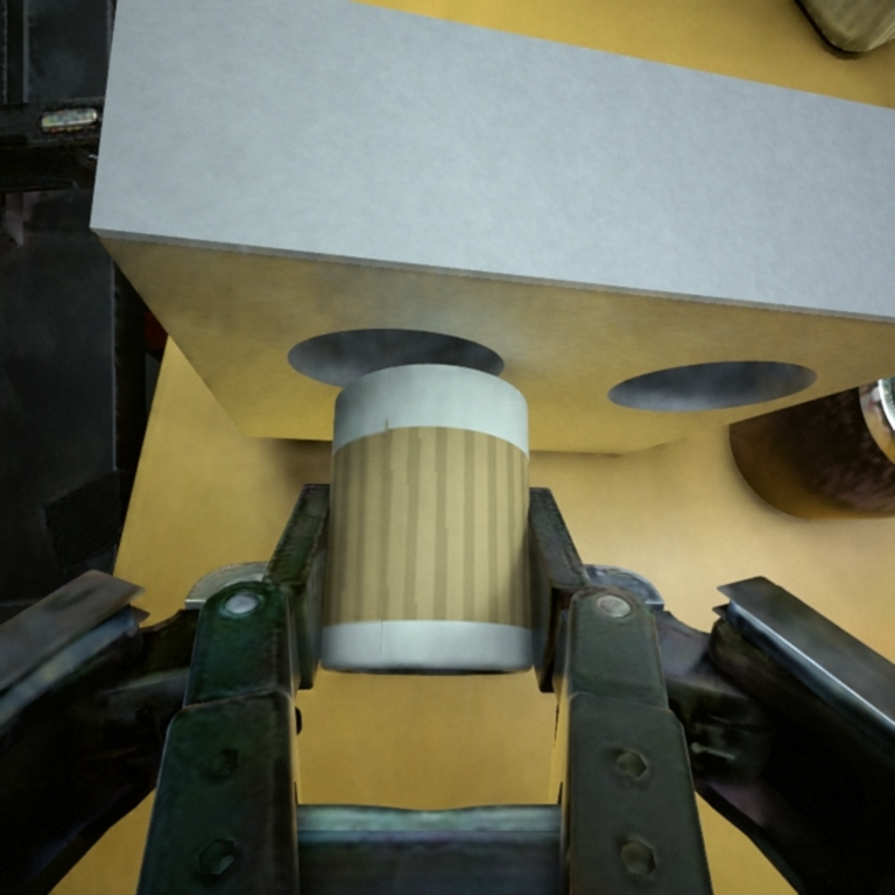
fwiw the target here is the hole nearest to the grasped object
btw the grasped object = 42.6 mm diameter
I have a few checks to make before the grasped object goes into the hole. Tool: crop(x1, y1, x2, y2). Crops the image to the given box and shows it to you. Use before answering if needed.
crop(160, 310, 660, 810)
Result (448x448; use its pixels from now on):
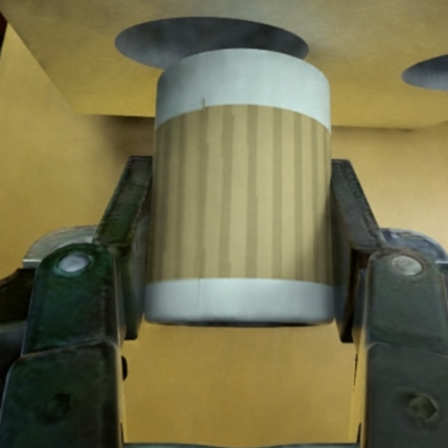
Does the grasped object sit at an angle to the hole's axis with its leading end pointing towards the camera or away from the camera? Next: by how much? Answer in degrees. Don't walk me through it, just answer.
Away, 14 deg
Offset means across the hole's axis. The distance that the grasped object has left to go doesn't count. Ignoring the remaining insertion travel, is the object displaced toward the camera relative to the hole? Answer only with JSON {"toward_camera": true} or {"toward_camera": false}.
{"toward_camera": false}
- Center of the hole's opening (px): [213, 51]
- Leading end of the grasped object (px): [243, 92]
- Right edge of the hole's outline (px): [307, 54]
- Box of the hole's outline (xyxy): [114, 16, 308, 75]
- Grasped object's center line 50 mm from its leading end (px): [239, 304]
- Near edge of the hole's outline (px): [210, 16]
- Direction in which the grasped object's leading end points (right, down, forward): [0.01, -0.92, 0.39]
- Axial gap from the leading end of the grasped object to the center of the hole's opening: 7 mm
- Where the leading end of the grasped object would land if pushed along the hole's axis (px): [244, 64]
